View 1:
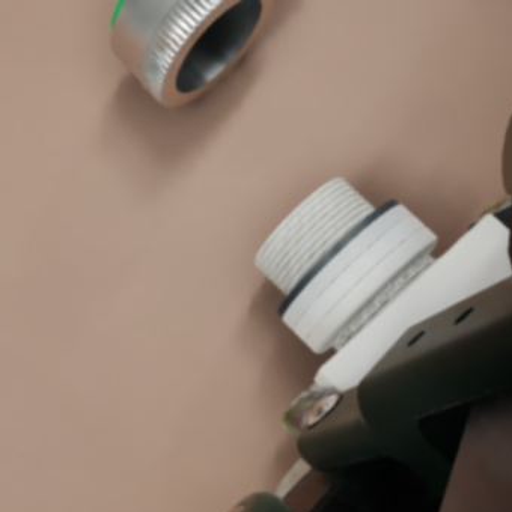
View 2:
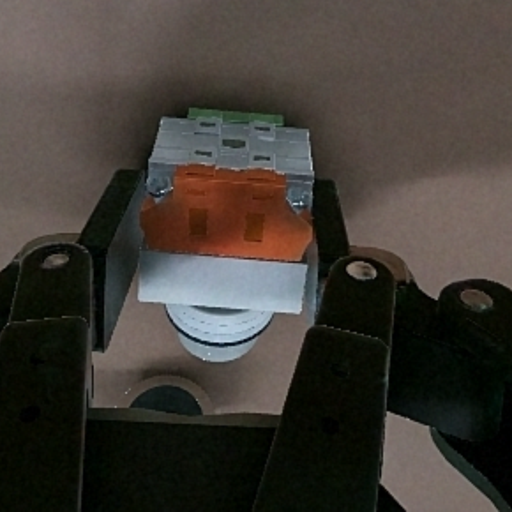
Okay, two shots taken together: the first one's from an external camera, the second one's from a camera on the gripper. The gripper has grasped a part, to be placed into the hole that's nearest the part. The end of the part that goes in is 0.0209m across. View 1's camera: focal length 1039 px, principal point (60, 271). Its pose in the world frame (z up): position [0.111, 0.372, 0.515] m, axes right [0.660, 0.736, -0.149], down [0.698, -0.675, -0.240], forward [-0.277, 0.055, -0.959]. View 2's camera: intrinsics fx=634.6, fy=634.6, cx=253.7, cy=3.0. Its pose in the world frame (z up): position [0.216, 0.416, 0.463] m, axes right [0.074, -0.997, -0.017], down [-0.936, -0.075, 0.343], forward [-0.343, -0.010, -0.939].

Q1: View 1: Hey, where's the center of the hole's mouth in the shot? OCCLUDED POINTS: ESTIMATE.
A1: (218, 46)
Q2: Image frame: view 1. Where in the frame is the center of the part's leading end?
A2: (297, 221)
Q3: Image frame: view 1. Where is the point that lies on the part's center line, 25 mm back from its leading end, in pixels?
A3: (406, 325)
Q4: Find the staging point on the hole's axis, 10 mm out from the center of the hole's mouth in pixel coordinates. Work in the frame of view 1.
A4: (258, 82)
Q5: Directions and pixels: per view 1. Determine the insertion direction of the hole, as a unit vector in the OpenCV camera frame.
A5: [-0.66, -0.69, 0.30]
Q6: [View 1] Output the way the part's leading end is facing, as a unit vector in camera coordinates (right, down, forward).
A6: [-0.65, -0.70, 0.29]
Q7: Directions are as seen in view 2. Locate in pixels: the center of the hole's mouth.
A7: (163, 421)
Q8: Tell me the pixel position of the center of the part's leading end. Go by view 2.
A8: (217, 326)
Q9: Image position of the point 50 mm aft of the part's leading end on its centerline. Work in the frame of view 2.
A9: (232, 161)
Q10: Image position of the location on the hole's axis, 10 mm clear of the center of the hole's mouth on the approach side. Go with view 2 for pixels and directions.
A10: (164, 395)
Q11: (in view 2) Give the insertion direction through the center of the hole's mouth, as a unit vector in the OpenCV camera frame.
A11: [-0.07, 0.93, 0.36]
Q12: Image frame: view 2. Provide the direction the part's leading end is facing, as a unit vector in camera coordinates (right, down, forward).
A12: [-0.08, 0.93, 0.36]
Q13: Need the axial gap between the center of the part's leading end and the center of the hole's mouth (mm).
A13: 32 mm
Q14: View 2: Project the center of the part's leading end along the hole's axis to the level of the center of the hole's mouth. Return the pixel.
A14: (211, 414)
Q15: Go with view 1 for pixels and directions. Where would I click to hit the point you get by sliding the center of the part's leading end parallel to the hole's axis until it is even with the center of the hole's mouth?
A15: (168, 100)
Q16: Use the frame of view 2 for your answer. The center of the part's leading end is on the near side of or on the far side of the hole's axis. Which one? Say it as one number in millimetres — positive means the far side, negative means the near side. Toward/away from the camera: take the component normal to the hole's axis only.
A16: +2
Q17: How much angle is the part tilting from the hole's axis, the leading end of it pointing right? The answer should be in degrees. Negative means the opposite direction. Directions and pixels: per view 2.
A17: -1
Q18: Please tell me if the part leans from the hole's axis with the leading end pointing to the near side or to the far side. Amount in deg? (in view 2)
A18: 0°
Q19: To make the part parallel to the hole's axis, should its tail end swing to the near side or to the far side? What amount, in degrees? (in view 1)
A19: 0°
